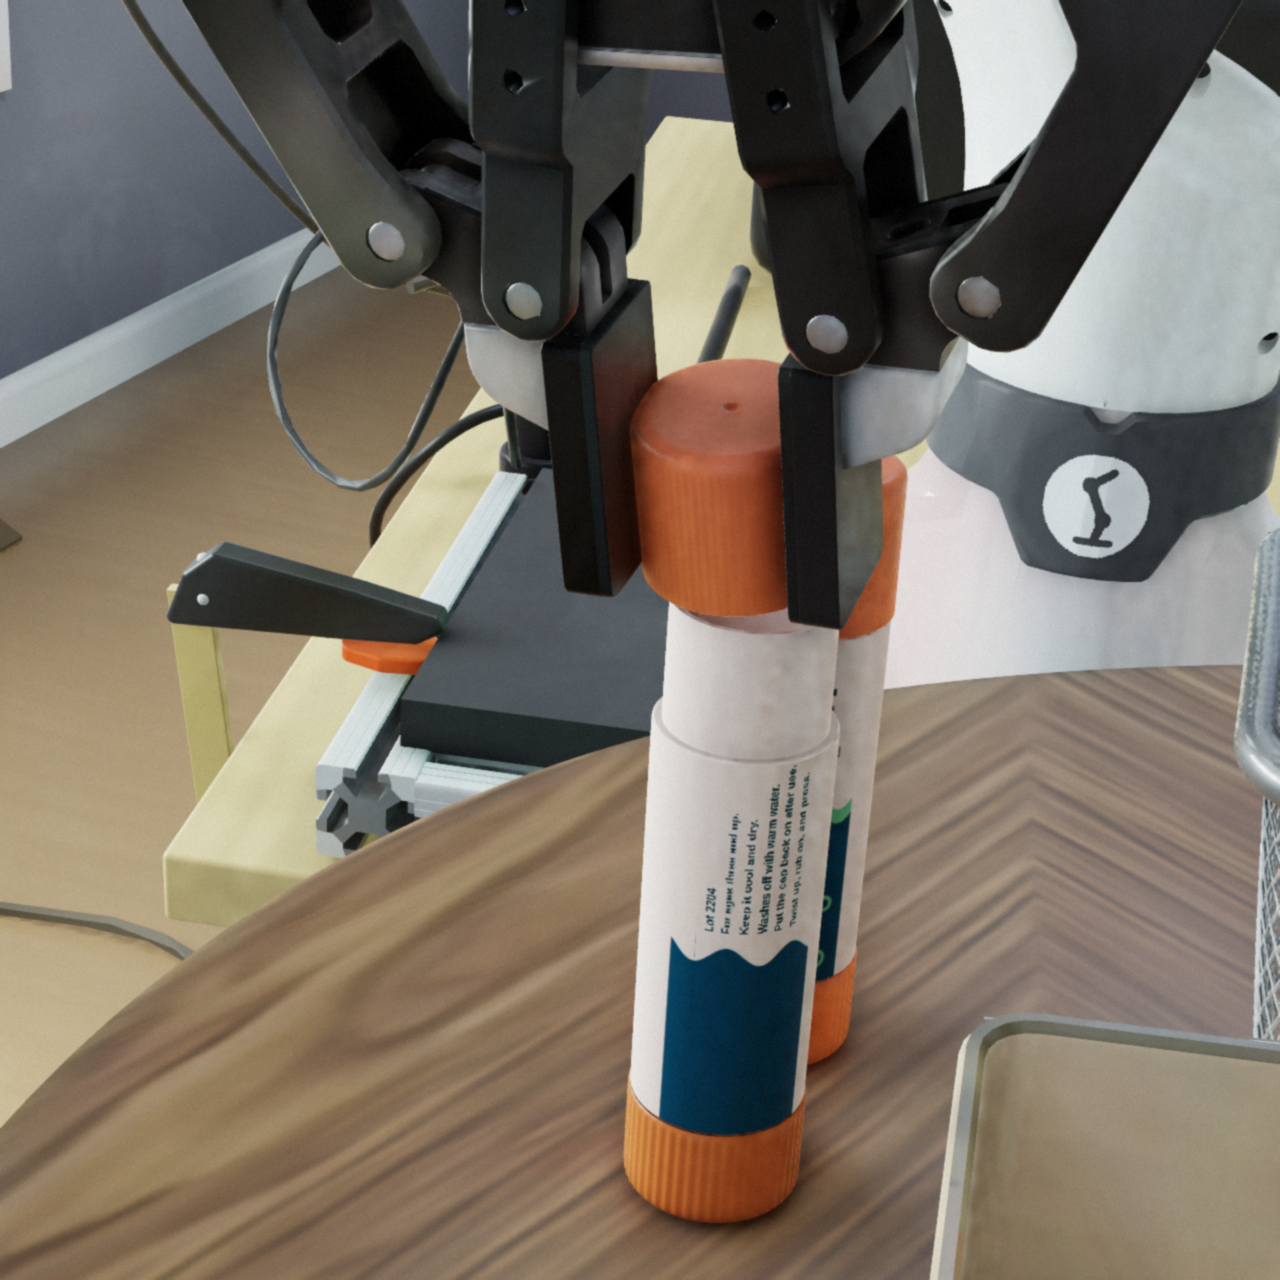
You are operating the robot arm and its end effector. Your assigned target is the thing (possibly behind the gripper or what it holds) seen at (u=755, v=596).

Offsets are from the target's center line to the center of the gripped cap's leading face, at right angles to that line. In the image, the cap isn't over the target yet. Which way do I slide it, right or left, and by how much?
Right, 2 mm

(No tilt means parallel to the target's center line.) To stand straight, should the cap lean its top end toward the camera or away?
away

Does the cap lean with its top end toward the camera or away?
toward

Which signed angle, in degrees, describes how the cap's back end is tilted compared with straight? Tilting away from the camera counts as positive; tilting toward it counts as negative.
-12.3°

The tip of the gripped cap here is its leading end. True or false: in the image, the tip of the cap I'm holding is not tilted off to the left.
True

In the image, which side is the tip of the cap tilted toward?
Right
